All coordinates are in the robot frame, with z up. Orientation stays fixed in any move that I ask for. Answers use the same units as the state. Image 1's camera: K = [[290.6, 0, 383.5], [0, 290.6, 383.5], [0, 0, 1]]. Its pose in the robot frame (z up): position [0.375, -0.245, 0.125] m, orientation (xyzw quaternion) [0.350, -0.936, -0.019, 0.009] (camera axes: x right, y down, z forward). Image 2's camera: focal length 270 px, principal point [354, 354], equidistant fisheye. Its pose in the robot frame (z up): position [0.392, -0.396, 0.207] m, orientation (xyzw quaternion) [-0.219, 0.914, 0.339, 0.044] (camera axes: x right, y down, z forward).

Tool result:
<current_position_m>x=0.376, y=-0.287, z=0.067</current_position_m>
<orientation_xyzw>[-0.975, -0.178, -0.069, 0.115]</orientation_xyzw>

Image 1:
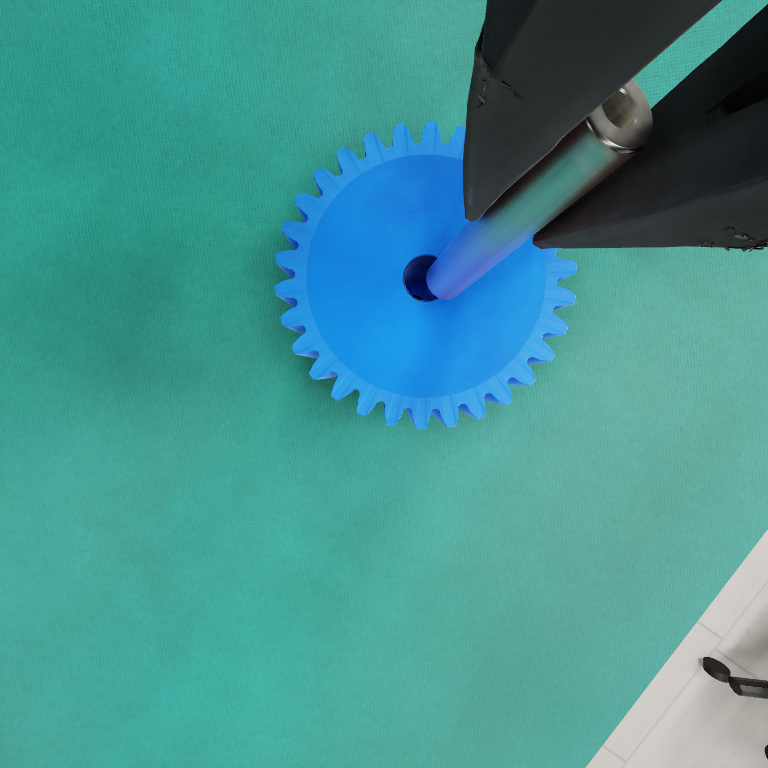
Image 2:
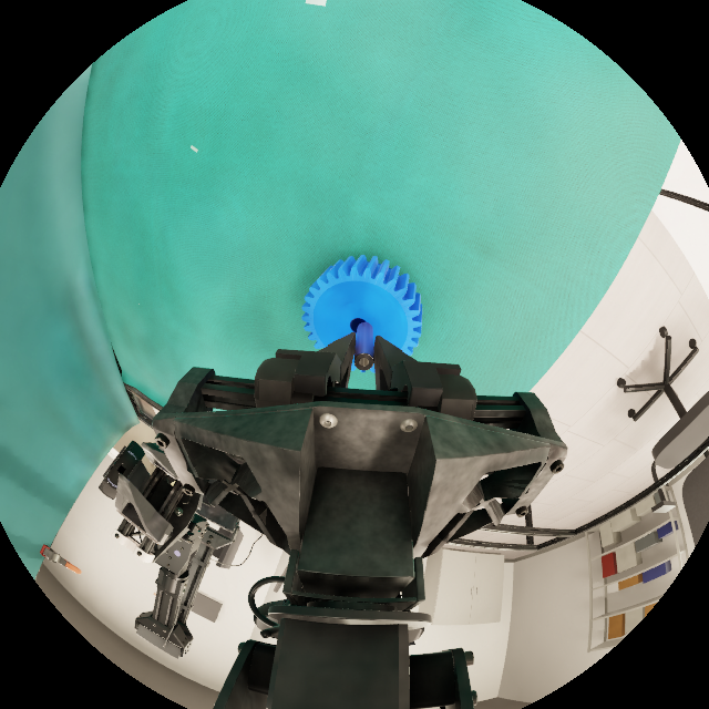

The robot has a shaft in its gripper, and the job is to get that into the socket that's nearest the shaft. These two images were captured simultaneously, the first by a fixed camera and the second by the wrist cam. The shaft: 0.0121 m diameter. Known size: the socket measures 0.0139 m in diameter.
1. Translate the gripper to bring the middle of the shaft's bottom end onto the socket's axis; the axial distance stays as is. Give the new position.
x=0.381, y=-0.285, z=0.067
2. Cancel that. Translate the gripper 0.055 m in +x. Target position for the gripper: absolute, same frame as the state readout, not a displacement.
x=0.431, y=-0.287, z=0.067
